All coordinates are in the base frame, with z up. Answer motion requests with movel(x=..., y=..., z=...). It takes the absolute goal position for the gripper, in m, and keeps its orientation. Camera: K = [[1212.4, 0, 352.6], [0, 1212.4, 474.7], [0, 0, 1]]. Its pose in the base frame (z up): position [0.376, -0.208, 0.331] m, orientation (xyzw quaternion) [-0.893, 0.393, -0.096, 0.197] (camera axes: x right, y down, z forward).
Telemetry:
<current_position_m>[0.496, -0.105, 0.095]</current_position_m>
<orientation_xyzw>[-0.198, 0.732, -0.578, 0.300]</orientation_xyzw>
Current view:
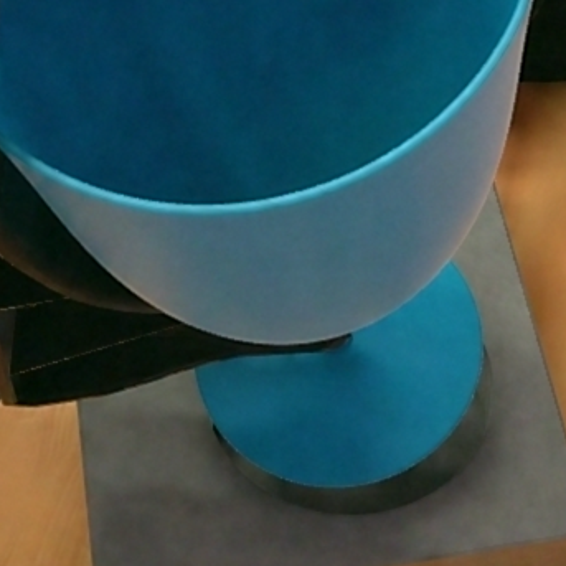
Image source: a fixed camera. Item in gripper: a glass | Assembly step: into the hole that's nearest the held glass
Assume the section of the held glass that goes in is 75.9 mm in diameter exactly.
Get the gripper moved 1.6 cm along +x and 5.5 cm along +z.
movel(x=0.512, y=-0.105, z=0.150)
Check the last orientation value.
[-0.198, 0.732, -0.578, 0.300]
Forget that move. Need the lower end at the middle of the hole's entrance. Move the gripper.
movel(x=0.499, y=-0.107, z=0.076)
